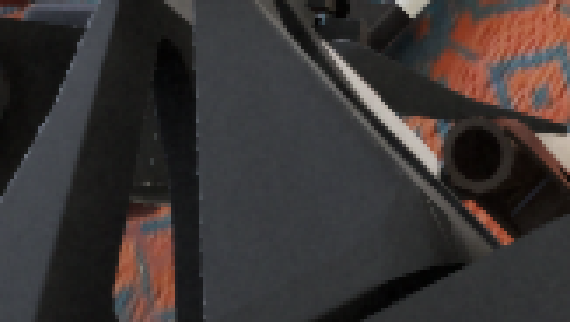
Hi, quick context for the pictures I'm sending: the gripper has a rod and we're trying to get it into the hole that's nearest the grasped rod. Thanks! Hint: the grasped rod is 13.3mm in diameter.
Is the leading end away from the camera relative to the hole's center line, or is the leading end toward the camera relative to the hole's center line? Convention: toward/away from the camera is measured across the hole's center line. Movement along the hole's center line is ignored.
Away
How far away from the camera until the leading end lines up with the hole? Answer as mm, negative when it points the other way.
-9
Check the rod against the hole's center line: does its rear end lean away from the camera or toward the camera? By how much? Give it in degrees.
Unclear from this view: probably between 42 degrees toward and 15 degrees away. I'd look again from closer, or from another side.
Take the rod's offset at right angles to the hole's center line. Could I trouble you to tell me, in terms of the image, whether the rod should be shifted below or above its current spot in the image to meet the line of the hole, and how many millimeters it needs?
Above, 4 mm
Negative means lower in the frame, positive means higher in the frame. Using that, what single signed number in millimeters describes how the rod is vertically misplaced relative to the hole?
-4 mm
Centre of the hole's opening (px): [476, 153]
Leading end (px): [412, 171]
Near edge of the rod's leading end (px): [438, 170]
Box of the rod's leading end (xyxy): [387, 144, 438, 200]
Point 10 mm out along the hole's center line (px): [465, 153]
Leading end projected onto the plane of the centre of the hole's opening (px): [446, 169]
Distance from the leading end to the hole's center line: 9 mm
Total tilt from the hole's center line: 19 degrees
